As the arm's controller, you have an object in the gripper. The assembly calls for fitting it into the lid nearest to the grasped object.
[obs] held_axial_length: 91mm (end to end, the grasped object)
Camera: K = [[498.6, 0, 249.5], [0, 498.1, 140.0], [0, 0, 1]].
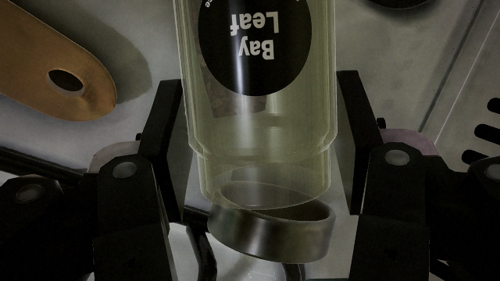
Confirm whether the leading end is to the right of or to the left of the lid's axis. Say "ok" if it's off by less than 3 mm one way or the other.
Left
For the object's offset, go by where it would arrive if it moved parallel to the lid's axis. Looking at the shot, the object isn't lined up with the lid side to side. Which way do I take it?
Right
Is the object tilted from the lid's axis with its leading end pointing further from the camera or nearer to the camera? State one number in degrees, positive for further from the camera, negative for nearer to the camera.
8
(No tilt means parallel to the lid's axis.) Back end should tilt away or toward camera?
away
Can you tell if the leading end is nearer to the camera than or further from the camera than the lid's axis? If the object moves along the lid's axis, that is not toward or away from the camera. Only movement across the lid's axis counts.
Nearer
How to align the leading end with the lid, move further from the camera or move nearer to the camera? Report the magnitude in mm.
Further, 26 mm
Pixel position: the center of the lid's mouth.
(275, 199)
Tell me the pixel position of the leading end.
(265, 184)
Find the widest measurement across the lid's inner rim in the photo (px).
112 px
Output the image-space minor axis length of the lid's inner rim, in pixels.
30 px
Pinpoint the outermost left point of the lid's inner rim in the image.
(221, 187)
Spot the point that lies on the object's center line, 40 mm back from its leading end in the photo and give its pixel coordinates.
(256, 46)
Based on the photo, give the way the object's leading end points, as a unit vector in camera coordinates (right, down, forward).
[0.07, 0.96, 0.27]
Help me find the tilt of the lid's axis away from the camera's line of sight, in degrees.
74°
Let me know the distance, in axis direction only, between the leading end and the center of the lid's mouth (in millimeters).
11 mm
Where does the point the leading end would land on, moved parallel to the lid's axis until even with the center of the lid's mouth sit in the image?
(257, 220)
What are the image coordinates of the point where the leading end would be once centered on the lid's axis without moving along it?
(282, 168)
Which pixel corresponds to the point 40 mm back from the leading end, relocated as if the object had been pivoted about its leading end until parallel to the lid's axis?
(294, 48)
